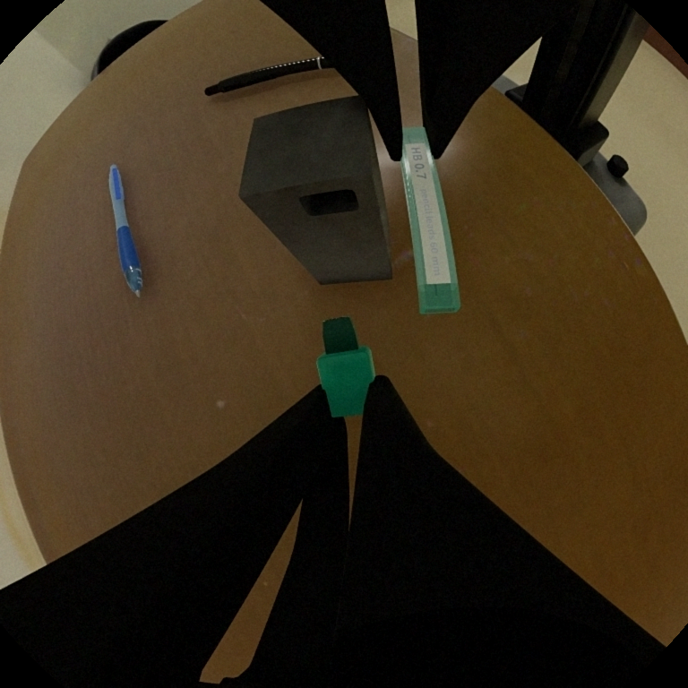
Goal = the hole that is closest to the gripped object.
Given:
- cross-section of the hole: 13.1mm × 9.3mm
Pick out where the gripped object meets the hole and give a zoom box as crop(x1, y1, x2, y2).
crop(150, 90, 520, 460)
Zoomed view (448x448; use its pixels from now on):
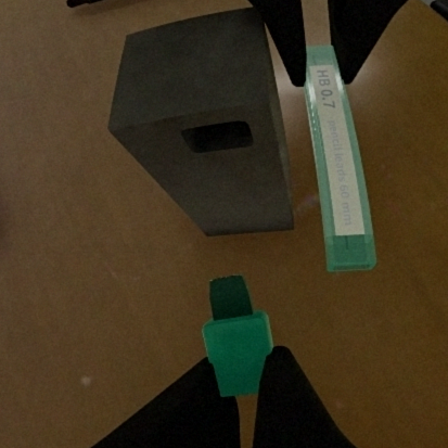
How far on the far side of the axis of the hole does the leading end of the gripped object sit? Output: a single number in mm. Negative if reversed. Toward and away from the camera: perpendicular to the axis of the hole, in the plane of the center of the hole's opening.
-3.2
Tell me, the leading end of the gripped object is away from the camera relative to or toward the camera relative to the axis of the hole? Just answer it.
toward
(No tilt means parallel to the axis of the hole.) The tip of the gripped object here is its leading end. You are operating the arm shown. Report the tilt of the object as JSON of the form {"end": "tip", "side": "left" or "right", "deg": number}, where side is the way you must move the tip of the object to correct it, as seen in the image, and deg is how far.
{"end": "tip", "side": "right", "deg": 10.8}
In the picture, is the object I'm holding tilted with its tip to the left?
Yes
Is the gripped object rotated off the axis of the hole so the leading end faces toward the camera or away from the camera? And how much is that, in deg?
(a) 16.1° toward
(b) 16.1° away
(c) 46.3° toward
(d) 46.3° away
a
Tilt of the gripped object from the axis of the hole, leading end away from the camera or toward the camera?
toward
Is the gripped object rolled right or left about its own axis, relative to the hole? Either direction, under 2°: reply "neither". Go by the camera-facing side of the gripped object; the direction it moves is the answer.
neither
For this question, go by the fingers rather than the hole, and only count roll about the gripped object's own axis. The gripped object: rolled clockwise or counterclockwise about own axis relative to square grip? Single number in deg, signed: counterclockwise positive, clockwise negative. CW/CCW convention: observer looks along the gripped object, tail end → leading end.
1.5
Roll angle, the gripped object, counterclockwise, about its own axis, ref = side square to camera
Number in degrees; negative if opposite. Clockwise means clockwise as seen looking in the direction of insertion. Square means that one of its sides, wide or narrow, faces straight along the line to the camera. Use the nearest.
12.3
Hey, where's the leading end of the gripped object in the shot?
(226, 277)
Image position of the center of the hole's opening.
(218, 137)
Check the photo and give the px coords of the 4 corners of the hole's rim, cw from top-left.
(178, 130), (247, 119), (255, 145), (193, 154)
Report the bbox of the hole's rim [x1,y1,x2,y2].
[178, 119, 255, 154]
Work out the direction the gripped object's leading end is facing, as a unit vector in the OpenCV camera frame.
[-0.19, -0.97, -0.15]
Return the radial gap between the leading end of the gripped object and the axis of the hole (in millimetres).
3.5 mm
